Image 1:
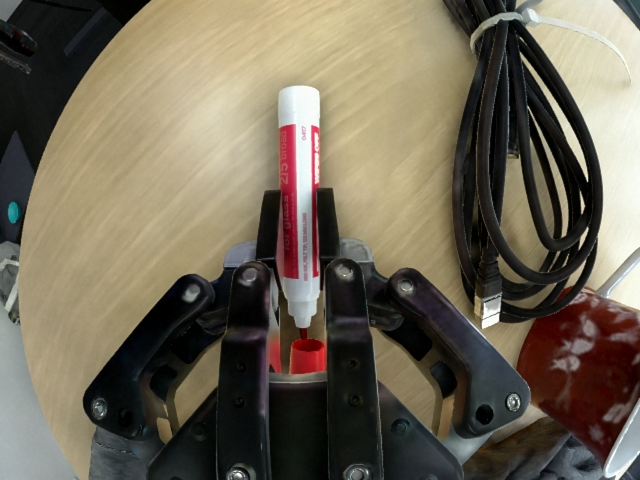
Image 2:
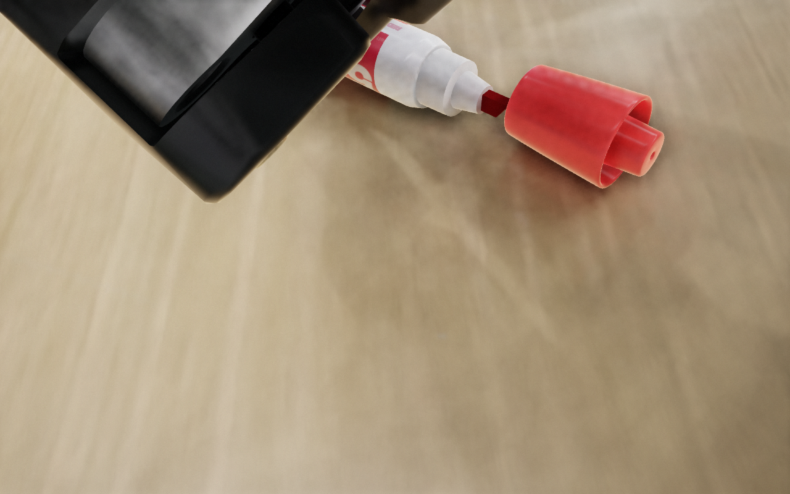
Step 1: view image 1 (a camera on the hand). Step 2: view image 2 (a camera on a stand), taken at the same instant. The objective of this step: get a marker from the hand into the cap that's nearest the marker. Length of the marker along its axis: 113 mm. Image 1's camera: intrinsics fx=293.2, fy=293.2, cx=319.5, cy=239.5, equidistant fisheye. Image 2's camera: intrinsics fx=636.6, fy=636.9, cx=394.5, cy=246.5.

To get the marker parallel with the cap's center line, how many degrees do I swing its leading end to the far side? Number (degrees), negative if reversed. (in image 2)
-1.5

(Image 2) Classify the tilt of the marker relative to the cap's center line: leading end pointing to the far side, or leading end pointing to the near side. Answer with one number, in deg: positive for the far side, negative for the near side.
1.5

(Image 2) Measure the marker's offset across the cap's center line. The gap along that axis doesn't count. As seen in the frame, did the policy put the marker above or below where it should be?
Below
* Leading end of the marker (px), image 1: [303, 338]
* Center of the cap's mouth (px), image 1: [307, 345]
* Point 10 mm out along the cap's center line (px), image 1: [307, 325]
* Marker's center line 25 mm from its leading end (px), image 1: [302, 287]
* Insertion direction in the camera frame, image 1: [0.00, 1.00, 0.10]
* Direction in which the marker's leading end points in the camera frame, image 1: [0.02, 0.99, 0.12]
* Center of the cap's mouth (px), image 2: [526, 100]
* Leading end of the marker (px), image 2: [510, 108]
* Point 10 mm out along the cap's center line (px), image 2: [487, 83]
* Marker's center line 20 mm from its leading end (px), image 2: [435, 74]
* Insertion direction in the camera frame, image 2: [0.75, 0.47, -0.47]
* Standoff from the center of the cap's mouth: 3 mm
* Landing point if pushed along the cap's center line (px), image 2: [521, 113]
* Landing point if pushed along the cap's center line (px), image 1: [303, 343]

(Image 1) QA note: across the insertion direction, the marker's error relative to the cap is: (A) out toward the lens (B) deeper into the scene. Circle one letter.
B

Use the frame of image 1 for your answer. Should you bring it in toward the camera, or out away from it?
In toward the camera

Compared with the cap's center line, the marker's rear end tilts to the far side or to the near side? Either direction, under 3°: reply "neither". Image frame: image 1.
neither

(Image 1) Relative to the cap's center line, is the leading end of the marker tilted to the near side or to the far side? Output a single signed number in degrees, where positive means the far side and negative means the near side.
1.1
